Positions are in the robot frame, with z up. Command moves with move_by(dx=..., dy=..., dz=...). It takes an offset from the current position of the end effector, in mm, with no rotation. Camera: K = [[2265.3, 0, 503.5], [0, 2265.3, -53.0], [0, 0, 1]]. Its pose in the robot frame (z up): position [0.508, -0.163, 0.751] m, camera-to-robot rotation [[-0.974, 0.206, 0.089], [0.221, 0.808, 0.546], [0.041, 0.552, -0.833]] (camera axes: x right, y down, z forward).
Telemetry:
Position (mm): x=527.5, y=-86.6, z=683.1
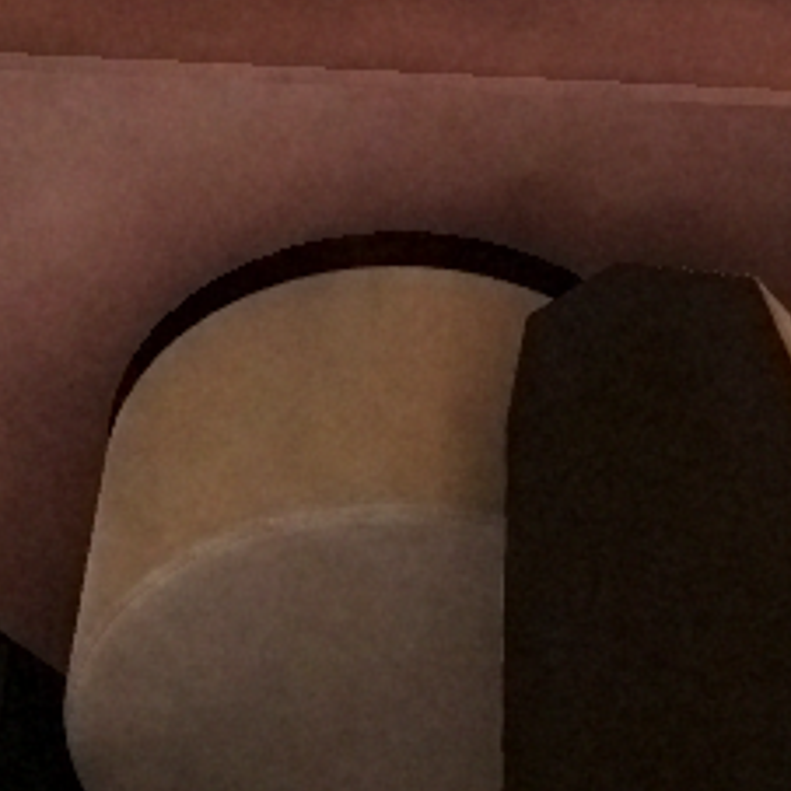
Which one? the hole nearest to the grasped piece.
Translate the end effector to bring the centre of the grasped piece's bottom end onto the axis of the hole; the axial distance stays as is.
move_by(dx=0.5, dy=1.5, dz=0.0)
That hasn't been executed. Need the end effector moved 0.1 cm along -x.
move_by(dx=-1.0, dy=0.0, dz=0.0)
